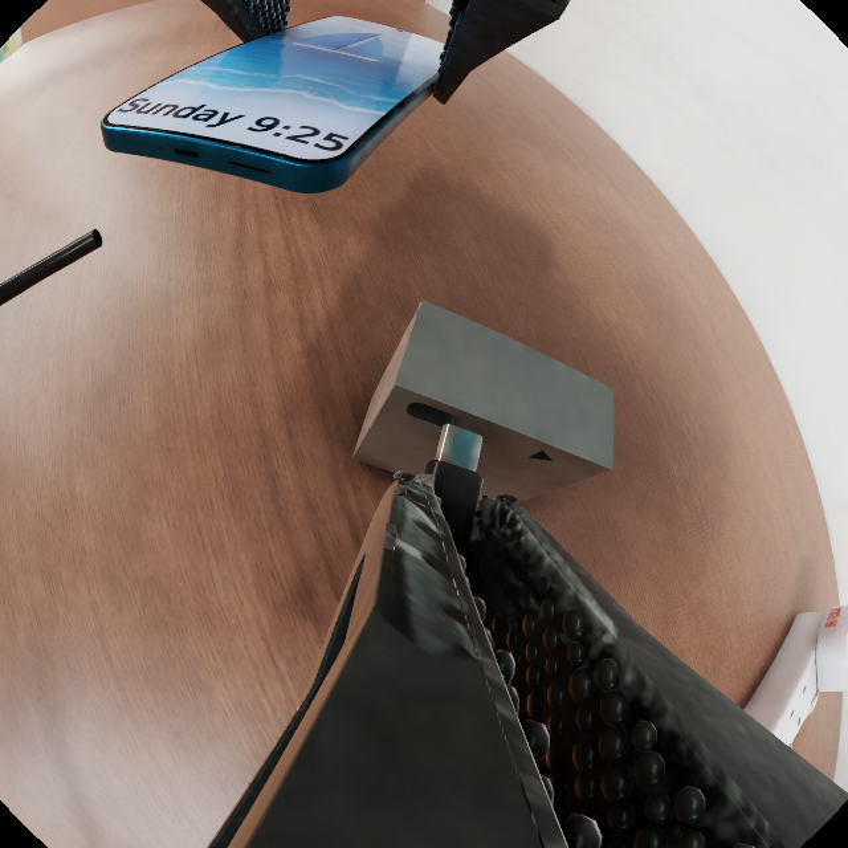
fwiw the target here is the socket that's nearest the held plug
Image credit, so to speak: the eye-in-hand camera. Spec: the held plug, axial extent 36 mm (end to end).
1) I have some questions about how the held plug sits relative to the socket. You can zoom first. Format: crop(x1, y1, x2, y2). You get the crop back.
crop(320, 340, 560, 580)
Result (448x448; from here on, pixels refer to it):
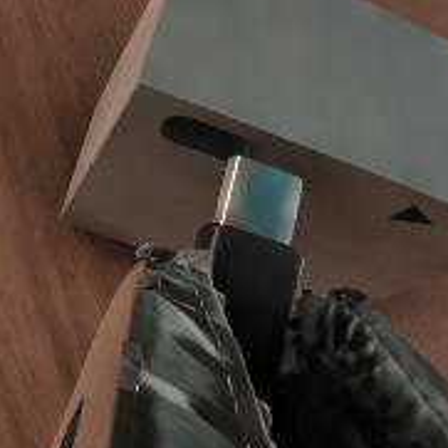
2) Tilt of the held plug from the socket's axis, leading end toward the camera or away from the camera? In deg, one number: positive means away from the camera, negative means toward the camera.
-2.4
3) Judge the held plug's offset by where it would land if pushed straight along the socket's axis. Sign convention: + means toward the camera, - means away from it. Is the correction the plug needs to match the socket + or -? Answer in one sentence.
The correction is -.
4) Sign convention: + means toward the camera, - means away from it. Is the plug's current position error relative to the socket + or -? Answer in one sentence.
The error is +.
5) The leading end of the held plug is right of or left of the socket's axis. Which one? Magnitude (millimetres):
6.3 mm right
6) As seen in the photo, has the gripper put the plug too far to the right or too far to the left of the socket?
It has put it too far to the right.
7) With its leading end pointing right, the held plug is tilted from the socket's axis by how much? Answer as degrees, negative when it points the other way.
0.4
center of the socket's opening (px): (212, 141)
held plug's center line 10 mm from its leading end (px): (246, 260)
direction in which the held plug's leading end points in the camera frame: [0.24, -0.89, 0.38]
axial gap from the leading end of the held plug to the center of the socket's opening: 3.4 mm
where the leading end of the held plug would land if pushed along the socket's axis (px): (272, 141)
